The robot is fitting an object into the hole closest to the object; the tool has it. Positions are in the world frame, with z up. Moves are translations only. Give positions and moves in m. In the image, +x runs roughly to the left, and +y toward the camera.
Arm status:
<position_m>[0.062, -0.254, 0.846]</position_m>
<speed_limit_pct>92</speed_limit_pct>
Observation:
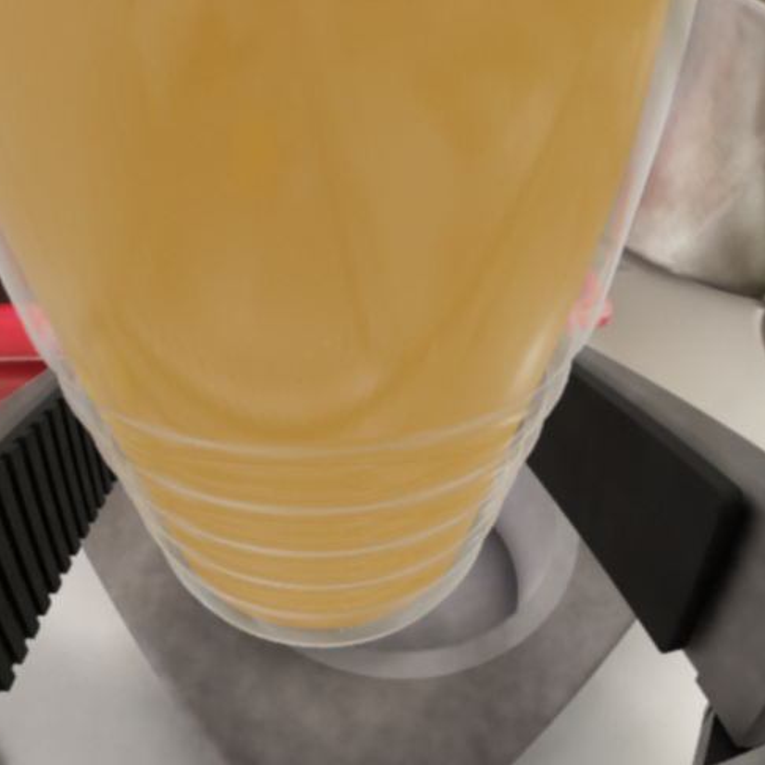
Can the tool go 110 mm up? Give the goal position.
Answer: [0.062, -0.254, 0.956]

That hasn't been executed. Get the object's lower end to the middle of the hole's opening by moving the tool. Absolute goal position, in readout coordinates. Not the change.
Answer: [0.046, -0.261, 0.839]
